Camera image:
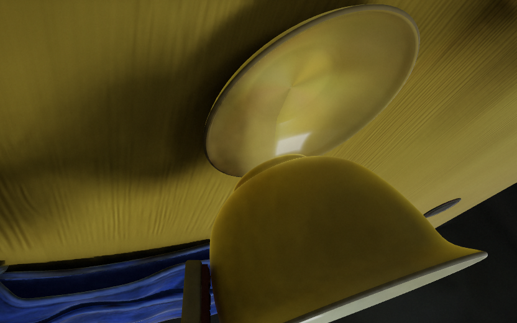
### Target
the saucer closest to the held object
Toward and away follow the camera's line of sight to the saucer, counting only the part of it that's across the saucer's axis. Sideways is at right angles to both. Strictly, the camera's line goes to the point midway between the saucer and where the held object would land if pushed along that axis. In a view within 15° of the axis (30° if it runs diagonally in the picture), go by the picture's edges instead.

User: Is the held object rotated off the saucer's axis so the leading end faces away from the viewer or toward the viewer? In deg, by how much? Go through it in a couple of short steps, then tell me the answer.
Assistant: If it were straight, the held object would be seen about 66° from end-on
It's seen about 65° from end-on
Its tail end leans 66 - 65 = 1° toward the viewer, so its leading end points away from the viewer
Final answer: 1 degree away
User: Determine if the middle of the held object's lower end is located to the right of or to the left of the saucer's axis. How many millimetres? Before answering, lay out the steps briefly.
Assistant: Leading end at (271, 179), saucer at (307, 114)
Gap along the axis ≈ 23.6 mm
Pushed straight in, it lands at (248, 135)
Its miss has a component of 61.9 px to the left
Scale that way ≈ 2.39 px/mm
Offset = 61.9 / 2.39 = 25.9 mm
Final answer: 25.9 mm left
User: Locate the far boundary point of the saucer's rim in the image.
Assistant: (322, 154)
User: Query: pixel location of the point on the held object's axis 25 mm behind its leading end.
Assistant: (298, 234)
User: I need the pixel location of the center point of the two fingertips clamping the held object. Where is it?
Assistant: (219, 272)
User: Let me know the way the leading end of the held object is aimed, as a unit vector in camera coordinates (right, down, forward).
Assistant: [-0.31, -0.84, 0.45]
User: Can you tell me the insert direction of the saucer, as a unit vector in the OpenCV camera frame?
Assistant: [-0.32, -0.84, 0.44]
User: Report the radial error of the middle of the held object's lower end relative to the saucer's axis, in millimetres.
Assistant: 27.6
